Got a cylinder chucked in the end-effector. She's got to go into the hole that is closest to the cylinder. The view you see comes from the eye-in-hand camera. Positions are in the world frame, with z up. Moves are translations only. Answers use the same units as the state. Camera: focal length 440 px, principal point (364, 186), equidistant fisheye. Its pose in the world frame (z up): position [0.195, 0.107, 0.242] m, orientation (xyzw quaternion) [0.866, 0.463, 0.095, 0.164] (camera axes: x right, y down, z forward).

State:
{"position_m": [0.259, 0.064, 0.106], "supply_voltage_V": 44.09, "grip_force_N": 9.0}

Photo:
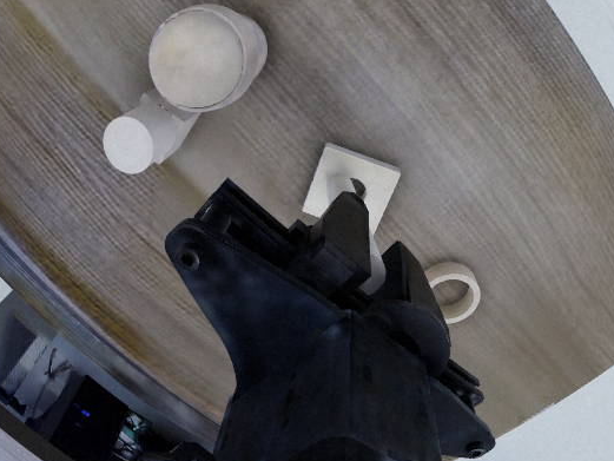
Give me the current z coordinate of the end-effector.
0.106 m

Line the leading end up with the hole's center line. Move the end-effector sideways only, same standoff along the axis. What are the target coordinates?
[0.267, 0.066, 0.106]

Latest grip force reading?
9.0 N
